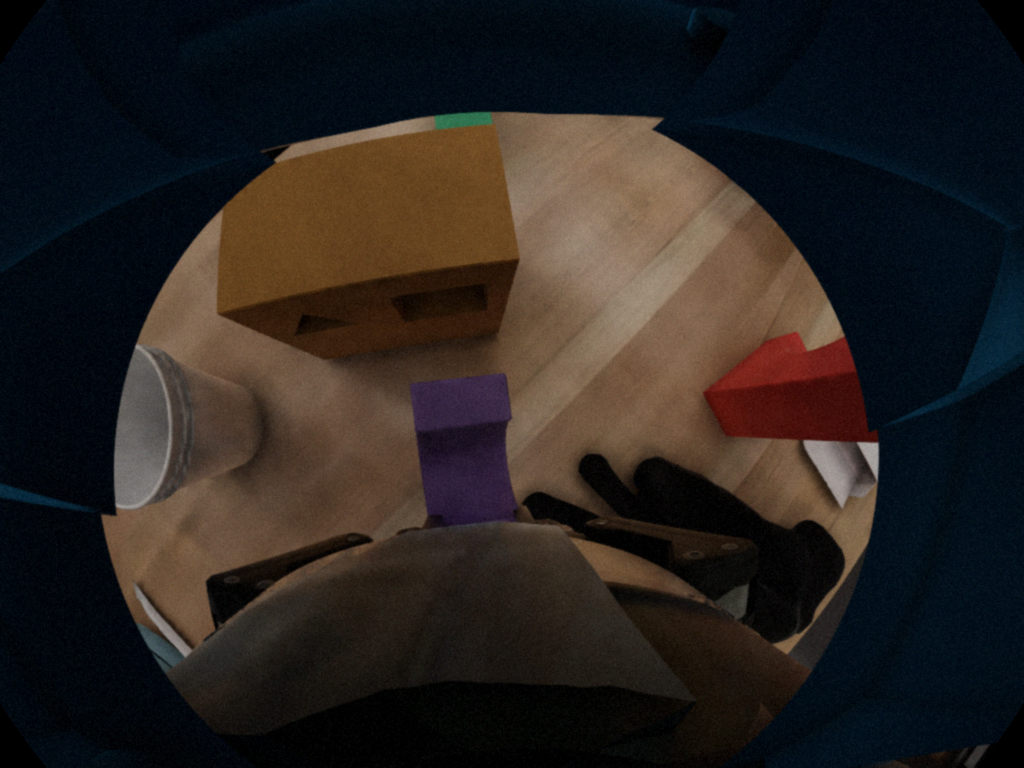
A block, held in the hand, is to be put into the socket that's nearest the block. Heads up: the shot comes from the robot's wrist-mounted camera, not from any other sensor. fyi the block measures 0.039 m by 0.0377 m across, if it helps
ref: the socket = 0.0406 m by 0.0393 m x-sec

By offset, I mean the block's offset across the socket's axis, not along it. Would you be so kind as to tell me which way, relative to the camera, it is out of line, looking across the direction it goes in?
Away from the camera
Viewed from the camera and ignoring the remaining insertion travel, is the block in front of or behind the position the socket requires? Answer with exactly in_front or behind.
behind
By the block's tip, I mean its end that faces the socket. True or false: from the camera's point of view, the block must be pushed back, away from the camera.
False
